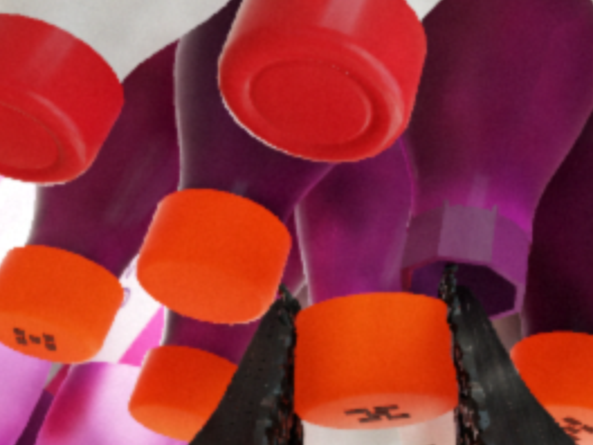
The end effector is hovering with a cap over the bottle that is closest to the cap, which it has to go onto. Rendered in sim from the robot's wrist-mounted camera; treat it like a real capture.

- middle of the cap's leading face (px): x=373, y=322
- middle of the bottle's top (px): x=461, y=290
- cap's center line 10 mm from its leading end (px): x=376, y=378
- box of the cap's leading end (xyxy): [290, 292, 455, 347]
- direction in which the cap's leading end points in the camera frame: [-0.07, -0.83, 0.56]
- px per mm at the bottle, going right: 5.3
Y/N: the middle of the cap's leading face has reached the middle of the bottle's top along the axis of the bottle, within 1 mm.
no
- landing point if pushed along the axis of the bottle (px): x=382, y=279
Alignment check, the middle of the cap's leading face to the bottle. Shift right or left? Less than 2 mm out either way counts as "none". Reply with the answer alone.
right
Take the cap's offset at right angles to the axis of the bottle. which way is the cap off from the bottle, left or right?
left
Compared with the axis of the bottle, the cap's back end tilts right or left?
right
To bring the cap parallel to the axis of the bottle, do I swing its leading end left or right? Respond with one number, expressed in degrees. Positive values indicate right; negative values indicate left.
14
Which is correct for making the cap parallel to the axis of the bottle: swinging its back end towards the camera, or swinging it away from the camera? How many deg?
8 degrees towards
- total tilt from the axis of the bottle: 16 degrees
